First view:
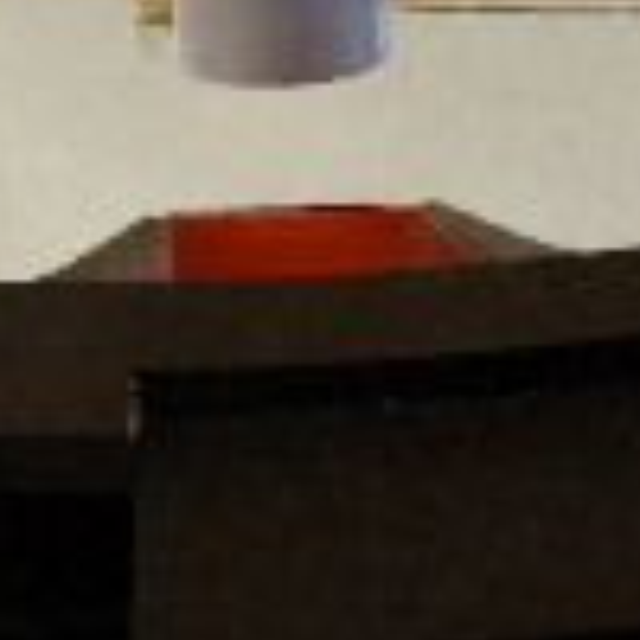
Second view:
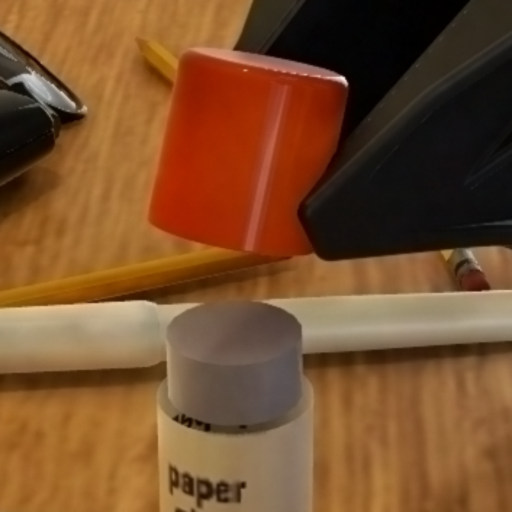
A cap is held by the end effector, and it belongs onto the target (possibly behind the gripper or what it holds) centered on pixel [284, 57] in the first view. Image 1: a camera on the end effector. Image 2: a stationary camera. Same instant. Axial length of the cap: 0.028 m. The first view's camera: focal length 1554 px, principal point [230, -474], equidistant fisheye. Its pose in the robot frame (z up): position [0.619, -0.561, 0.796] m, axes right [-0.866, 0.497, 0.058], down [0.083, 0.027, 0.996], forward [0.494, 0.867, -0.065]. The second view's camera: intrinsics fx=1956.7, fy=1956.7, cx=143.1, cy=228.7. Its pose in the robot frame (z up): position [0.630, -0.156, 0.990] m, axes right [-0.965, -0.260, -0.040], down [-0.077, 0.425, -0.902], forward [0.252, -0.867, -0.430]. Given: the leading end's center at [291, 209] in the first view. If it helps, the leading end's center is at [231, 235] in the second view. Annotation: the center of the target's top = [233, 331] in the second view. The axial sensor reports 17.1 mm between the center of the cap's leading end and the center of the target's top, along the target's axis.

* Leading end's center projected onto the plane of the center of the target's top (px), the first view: [283, 57]
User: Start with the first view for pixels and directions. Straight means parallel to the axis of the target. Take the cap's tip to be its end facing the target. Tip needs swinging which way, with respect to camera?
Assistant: Toward the camera.
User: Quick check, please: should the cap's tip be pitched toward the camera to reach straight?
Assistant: Yes
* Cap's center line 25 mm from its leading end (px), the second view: [260, 77]
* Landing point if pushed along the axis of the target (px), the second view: [233, 331]
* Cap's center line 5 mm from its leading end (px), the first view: [293, 255]
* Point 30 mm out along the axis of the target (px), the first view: [298, 316]
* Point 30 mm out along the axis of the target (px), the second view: [229, 159]
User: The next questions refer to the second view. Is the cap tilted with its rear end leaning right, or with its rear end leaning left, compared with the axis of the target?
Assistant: Right
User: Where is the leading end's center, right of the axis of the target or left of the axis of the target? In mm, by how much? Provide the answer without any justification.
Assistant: 0.0 mm
